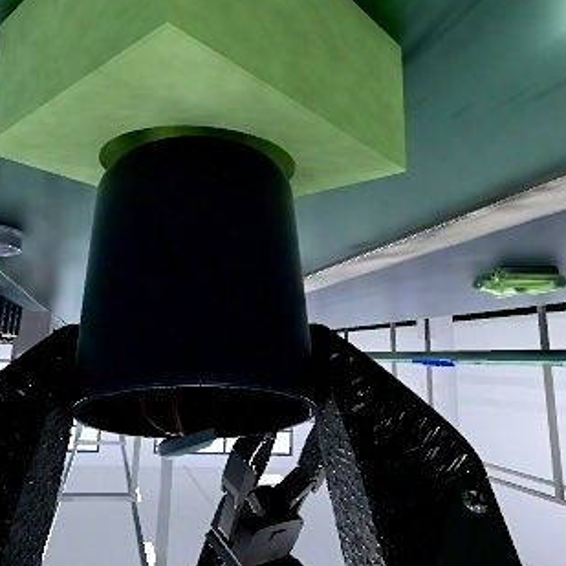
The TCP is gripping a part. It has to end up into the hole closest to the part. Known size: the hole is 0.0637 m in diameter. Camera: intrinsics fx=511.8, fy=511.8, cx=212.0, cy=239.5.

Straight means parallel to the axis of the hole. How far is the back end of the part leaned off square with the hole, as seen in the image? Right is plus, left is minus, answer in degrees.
2.7°

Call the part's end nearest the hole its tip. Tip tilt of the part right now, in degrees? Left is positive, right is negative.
+2.7°

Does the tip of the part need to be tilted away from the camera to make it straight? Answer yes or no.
no

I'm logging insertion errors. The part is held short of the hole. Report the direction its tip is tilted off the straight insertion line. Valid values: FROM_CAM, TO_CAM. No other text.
FROM_CAM

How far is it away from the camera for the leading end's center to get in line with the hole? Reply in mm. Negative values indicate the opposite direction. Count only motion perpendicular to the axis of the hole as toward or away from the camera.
-0.6

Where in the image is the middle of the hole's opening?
(197, 168)

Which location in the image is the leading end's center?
(195, 198)

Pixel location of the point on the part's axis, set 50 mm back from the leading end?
(194, 347)

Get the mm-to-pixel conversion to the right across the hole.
3.0

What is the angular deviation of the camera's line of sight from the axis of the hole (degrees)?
68.9°

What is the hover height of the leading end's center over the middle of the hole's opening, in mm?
10.2 mm

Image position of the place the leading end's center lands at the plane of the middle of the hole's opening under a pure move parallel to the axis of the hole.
(197, 169)
